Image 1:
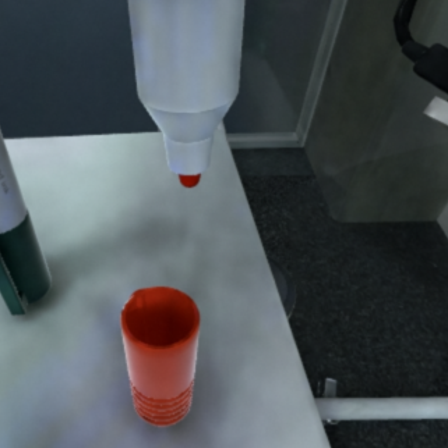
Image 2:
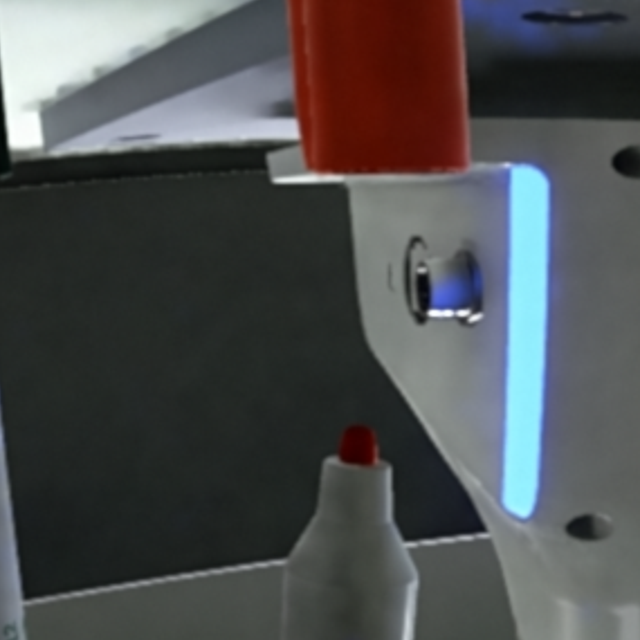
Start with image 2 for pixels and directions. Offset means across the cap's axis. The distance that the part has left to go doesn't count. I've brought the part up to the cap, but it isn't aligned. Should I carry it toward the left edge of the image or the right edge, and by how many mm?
The right edge, 5 mm
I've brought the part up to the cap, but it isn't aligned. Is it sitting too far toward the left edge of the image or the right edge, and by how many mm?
The left edge, 5 mm
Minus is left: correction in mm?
5 mm
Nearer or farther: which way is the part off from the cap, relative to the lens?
Nearer
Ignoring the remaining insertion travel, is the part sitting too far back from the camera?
No.
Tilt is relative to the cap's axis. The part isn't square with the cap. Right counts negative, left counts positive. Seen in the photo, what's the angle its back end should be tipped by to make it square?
-6°
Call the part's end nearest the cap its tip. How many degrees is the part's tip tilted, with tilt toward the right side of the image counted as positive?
6°
